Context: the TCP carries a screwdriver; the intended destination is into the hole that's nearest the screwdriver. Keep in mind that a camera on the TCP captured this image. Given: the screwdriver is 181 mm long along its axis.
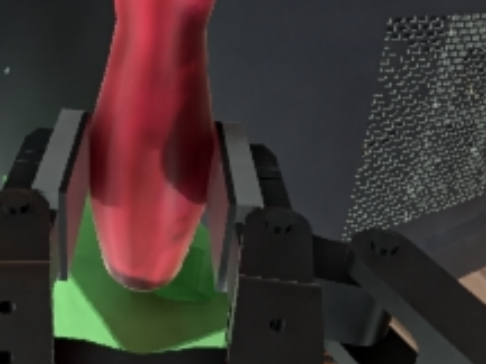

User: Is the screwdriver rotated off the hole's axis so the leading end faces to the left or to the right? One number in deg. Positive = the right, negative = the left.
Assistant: 1
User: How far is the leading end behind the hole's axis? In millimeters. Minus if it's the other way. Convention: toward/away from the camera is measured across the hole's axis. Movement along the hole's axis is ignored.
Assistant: -8
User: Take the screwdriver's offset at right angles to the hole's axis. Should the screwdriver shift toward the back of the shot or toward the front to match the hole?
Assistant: Toward the back
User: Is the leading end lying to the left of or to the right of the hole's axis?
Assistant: left
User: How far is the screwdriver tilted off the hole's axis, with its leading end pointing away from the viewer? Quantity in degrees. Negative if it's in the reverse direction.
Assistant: 14
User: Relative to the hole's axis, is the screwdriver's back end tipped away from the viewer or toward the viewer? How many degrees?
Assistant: toward, 14°
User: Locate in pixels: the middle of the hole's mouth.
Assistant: [183, 271]
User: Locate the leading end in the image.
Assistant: [141, 270]
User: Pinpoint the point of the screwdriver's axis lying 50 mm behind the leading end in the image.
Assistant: [152, 132]
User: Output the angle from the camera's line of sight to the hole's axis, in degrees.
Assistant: 53°
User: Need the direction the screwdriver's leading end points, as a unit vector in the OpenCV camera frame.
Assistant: [-0.11, 0.87, 0.48]
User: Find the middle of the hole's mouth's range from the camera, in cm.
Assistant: 19.0 cm
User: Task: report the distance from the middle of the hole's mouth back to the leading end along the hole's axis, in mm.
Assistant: 5 mm
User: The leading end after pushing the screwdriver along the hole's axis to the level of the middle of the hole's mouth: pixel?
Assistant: [140, 283]
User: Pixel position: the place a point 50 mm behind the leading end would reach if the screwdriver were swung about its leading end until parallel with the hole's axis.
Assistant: [159, 108]
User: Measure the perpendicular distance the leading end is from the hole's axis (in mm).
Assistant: 15 mm
